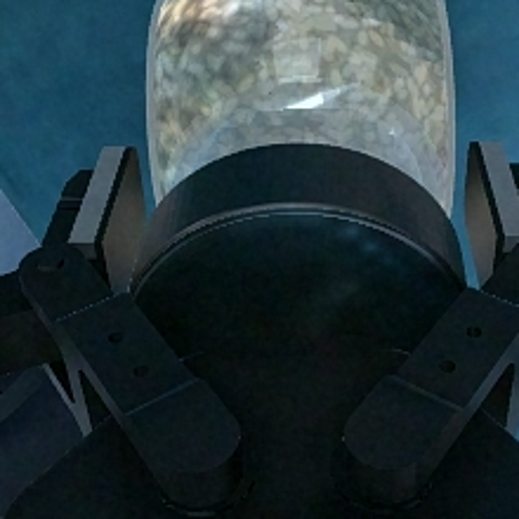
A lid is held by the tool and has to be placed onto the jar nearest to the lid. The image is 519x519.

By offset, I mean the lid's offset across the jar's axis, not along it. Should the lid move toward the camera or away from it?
away
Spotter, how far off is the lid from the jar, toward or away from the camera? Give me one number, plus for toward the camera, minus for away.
+3 mm
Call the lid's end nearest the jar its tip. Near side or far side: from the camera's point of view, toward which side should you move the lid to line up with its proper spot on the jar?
Far side
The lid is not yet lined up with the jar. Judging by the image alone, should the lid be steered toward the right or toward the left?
Toward the right
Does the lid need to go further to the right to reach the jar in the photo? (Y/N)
Y
